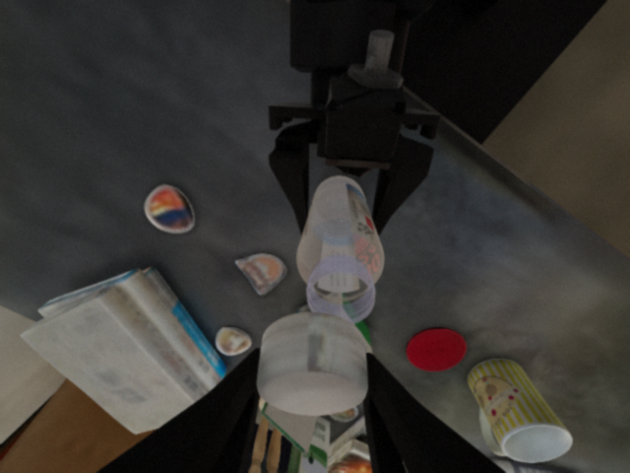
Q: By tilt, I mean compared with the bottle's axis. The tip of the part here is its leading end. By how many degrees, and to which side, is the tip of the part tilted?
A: 3° to the left
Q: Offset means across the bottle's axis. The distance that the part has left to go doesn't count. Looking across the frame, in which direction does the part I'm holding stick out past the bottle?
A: To the left.
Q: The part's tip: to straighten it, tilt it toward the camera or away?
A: Away, by 12°.
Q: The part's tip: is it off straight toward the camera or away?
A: Toward, by 12°.
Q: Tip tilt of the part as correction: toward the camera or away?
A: As correction, the tip should be tilted 12° away from the camera.
